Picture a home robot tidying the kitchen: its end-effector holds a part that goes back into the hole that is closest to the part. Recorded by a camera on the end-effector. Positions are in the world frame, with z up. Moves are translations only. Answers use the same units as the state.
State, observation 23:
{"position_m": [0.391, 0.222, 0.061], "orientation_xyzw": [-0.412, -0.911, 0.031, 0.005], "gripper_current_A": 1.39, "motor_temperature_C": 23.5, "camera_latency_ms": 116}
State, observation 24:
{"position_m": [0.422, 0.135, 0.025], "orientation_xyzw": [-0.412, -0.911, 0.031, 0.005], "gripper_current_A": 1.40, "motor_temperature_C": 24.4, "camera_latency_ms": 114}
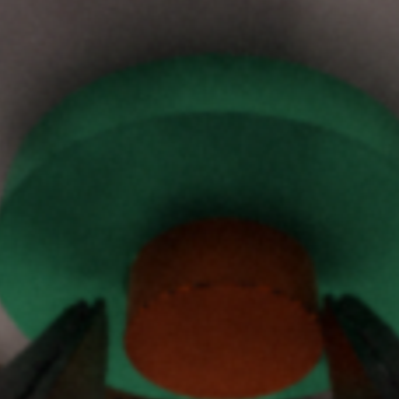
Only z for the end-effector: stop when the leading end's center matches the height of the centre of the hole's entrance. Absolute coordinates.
[0.422, 0.135, 0.024]
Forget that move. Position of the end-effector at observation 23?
[0.391, 0.222, 0.061]
